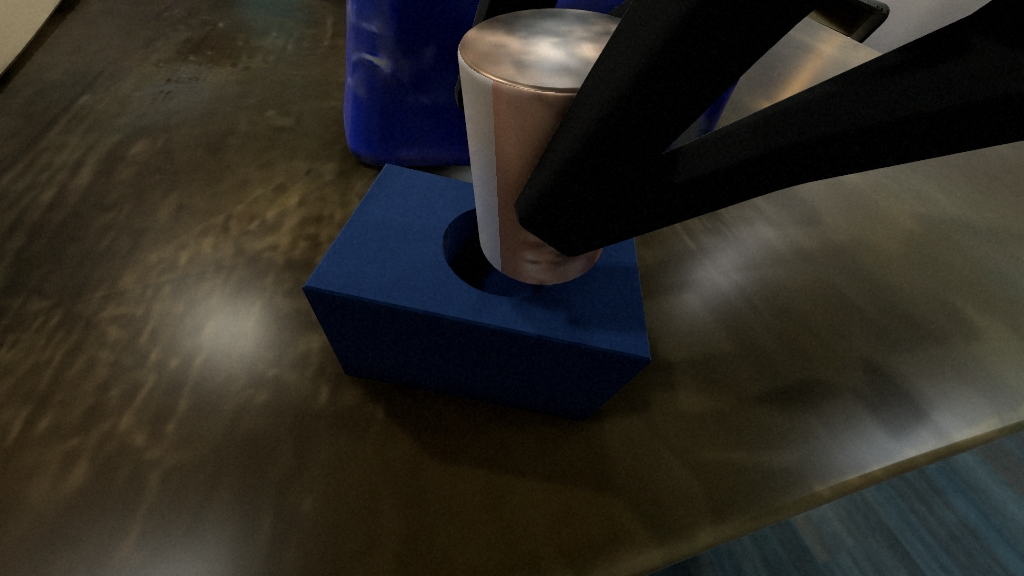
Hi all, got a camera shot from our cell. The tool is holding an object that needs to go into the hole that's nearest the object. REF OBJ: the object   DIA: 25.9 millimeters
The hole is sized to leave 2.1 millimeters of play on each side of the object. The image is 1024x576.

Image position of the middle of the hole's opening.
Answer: (505, 246)

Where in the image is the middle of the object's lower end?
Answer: (540, 236)

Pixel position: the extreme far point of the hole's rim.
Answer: (517, 209)

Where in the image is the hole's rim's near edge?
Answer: (490, 293)

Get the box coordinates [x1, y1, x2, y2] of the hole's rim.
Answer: [442, 205, 565, 296]

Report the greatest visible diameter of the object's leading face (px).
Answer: 123 px

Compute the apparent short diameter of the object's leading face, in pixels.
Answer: 89 px

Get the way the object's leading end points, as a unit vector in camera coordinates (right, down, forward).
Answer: [0.00, 0.57, 0.82]

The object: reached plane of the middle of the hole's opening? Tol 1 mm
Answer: No

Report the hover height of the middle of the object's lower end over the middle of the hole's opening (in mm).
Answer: 9.7 mm

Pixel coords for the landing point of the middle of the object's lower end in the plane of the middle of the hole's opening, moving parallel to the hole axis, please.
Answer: (530, 266)

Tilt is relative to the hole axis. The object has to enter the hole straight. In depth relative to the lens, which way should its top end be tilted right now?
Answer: Away from the lens

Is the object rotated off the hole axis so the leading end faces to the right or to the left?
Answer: Right

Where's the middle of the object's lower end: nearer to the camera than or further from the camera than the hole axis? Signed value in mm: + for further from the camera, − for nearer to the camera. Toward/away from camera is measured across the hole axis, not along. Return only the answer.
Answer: -4.2
